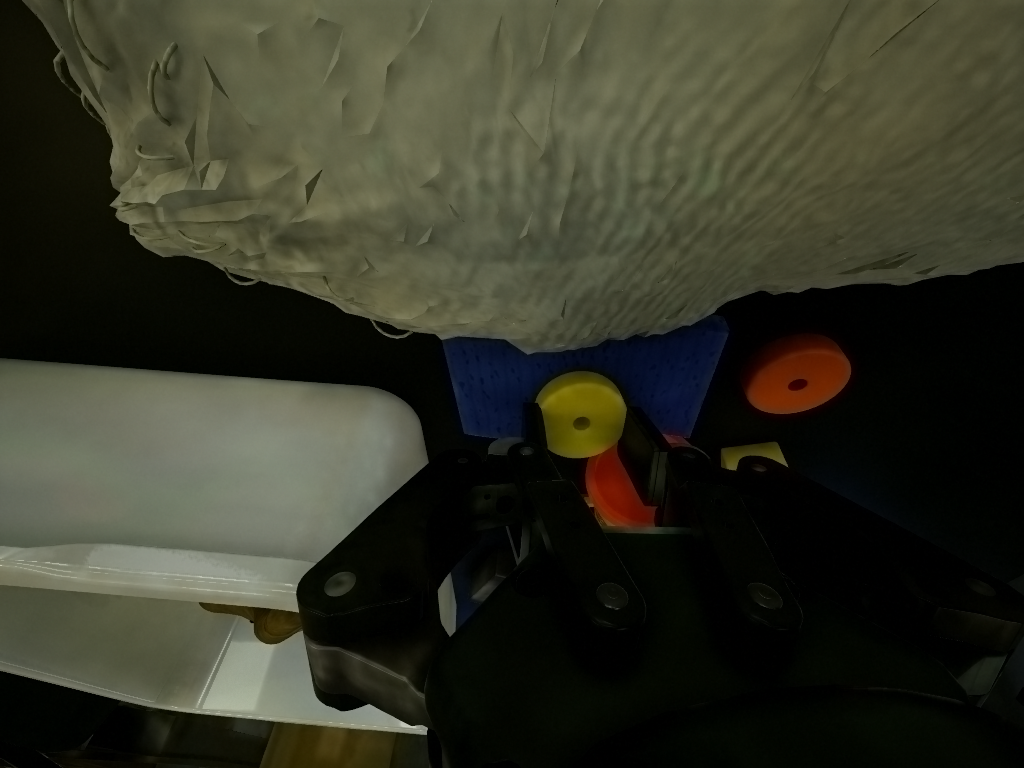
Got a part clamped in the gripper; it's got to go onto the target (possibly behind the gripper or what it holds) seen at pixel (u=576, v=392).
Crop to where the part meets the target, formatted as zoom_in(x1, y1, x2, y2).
zoom_in(360, 40, 870, 550)
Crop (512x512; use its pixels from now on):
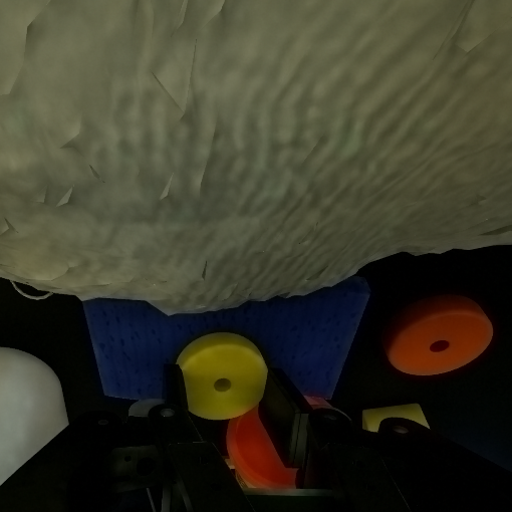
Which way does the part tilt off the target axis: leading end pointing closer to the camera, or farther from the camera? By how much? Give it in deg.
farther, 14°
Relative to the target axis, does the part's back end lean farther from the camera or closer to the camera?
closer
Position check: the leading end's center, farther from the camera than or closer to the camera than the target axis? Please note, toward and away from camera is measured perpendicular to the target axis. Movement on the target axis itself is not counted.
farther
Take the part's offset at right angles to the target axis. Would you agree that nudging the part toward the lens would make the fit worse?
No
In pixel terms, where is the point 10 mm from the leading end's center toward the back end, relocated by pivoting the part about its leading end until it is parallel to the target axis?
(219, 388)
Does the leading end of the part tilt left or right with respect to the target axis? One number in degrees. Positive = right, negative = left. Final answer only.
-8
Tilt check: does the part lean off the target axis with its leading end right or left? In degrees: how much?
left, 8°
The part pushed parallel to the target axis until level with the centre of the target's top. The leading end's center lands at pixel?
(217, 356)
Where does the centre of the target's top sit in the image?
(217, 354)
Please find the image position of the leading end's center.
(218, 369)
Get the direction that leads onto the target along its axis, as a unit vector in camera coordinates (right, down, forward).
[0.08, -0.71, 0.70]
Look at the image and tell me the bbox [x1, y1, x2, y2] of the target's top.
[73, 284, 374, 403]
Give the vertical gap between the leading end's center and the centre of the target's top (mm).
7 mm
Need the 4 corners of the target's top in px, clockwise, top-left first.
(73, 297), (374, 284), (338, 401), (106, 403)
